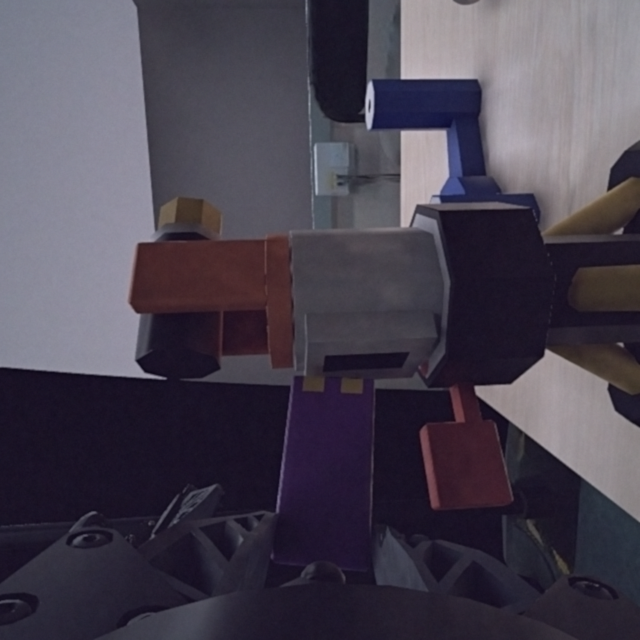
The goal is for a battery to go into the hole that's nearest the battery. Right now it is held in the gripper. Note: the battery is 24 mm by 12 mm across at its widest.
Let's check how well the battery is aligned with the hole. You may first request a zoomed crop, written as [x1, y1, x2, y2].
[150, 230, 490, 570]
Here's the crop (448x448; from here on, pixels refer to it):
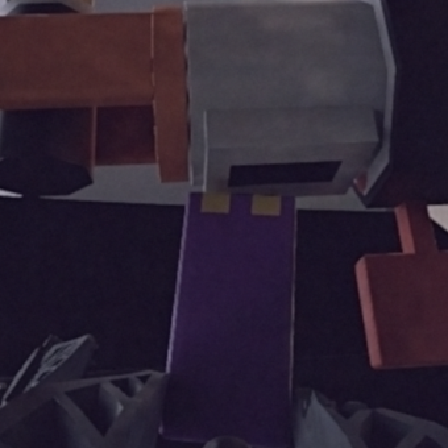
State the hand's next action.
Swing the battery's rear end 8° right, pivoting on its leading end. Twist it 8° clockwise, as seen from its rear end. Move the battery 10 mm right and 1 mm toward the camera. Then guide it straight in.
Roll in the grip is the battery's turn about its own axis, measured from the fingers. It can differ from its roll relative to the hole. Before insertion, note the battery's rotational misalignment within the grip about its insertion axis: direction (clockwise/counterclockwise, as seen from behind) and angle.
Counterclockwise, 8°
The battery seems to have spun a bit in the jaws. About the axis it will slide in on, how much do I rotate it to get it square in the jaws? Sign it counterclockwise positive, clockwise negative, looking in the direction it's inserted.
-8°
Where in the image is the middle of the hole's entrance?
[283, 174]
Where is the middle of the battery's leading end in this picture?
[243, 201]
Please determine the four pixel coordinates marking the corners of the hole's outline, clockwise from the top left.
[229, 165], [344, 160], [332, 182], [226, 187]
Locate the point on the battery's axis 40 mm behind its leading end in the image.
[229, 392]
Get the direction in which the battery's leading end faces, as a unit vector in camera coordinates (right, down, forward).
[0.08, -0.88, 0.47]
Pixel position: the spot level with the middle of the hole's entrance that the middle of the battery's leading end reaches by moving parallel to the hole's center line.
[241, 180]
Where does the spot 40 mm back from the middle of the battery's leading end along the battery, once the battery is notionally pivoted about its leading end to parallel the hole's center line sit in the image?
[259, 393]
